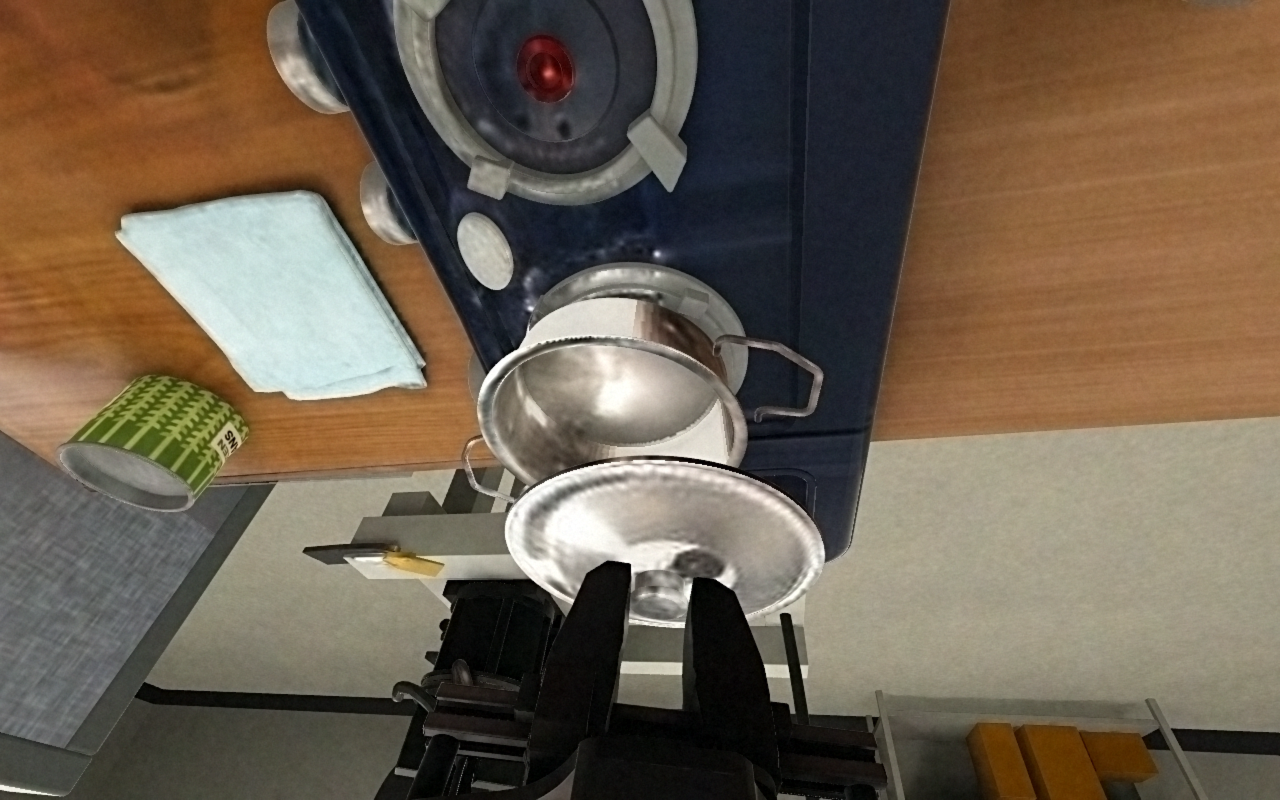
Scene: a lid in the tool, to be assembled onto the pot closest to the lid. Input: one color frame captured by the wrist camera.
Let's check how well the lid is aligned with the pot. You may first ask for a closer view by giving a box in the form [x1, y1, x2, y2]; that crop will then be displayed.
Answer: [270, 170, 900, 800]
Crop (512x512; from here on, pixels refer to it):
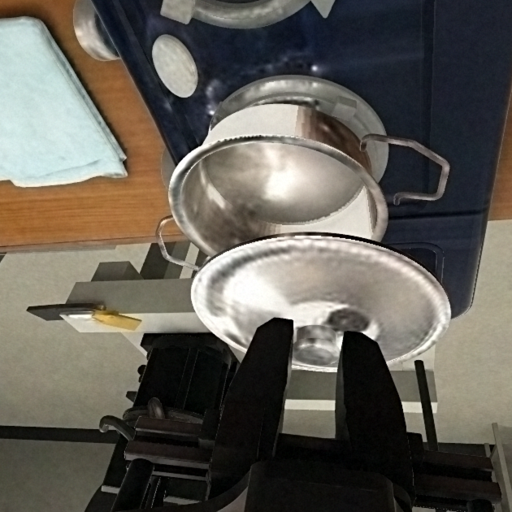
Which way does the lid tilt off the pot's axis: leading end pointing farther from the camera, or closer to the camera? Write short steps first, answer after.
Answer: If it were straight, the lid would be seen about 62° from end-on
It's seen about 60° from end-on
Its rear end leans 62 - 60 = 2° closer to the camera, so its leading end points farther from the camera
=> farther
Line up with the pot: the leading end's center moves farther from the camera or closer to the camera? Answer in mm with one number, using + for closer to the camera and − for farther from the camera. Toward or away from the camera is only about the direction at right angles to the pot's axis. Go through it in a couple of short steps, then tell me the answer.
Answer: Leading end at [319, 312], pot at [276, 220]
Gap along the axis ≈ 36.7 mm
Pushed straight on, it lands at [323, 235]
Its miss has a component of 9.1 px farther from the camera
Scale that way ≈ 1.45 px/mm
Offset = 9.1 / 1.45 = 6.3 mm
=> +6.3
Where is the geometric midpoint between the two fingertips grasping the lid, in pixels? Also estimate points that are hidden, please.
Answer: [315, 342]
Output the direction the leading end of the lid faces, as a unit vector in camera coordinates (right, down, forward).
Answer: [0.09, -0.70, 0.71]
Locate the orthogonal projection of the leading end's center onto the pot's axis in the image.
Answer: [263, 298]
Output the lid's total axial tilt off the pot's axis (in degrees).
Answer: 2°
